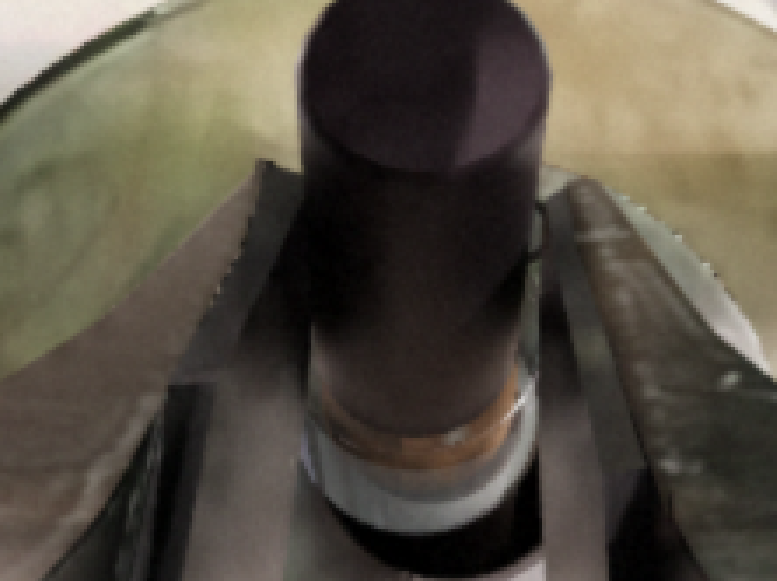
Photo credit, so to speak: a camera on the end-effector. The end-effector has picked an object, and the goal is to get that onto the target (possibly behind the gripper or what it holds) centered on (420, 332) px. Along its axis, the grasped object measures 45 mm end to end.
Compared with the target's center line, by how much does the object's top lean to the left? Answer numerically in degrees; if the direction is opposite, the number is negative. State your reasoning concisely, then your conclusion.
Bottom at (416, 343)
30 mm back along its center line: (421, 174)
If it were straight, that would be at (419, 167)
The difference has a component of 1.9 px to the right
At about 13.19 px/mm, that's 1.9 / 13.19 = 0.1 mm
Its top leans asin(0.1 / 30) = 0° that way
So: 0

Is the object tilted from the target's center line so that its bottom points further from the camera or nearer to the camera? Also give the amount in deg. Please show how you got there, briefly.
If it were straight, the object would be seen about 26° from end-on
It's seen about 24° from end-on
Its top leans 26 - 24 = 2° nearer to the camera, so its bottom points further from the camera
So: further, 2°

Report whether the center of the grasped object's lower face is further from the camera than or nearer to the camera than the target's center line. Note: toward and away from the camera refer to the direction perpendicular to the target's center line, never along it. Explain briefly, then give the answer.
Bottom at (416, 343), target at (420, 332)
Gap along the axis ≈ 2.3 mm
Pushed straight on, it lands at (416, 354)
Its miss has a component of 22.2 px nearer to the camera
Scale that way ≈ 10.31 px/mm
Offset = 22.2 / 10.31 = 2.2 mm
So: nearer

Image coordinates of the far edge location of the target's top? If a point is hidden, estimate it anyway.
(422, 214)

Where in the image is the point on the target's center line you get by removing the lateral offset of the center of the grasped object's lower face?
(420, 320)

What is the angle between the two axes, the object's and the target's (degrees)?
1°
